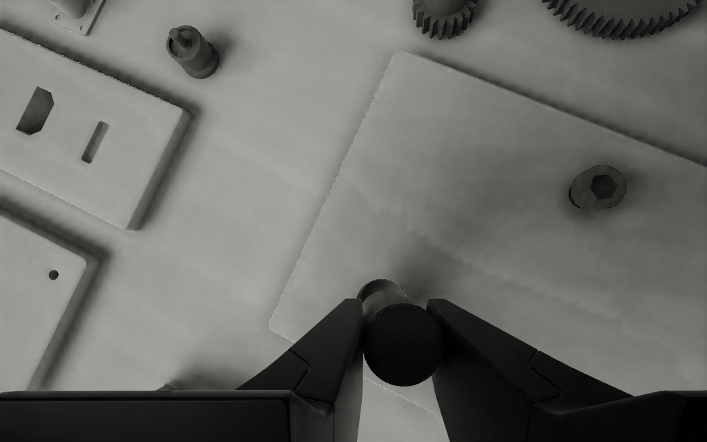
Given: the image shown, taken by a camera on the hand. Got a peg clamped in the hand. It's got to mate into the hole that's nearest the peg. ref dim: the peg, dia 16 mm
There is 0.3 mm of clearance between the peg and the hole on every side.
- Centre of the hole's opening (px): [381, 305]
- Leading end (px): [385, 317]
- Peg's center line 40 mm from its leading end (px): [398, 337]
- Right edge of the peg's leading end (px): [411, 317]
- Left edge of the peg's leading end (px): [358, 317]
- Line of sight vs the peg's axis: 7°
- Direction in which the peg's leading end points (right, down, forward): [0.00, 0.10, 1.00]
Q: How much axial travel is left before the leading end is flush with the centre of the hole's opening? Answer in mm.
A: Hard to tell when looking along the axis: probably 0 to 16 mm. A look from the side would settle it.
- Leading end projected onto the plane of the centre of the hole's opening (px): [386, 313]
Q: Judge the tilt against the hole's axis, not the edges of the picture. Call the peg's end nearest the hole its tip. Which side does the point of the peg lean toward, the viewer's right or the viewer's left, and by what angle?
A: The viewer's left, 7°
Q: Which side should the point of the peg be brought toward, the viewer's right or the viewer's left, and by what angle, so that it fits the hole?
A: The viewer's right, 7°
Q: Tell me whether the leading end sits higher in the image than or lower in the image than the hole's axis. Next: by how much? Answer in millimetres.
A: Lower, 3 mm
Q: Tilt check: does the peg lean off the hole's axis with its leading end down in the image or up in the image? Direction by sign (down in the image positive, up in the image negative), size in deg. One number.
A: 0
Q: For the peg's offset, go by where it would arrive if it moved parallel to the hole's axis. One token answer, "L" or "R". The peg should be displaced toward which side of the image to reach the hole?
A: L
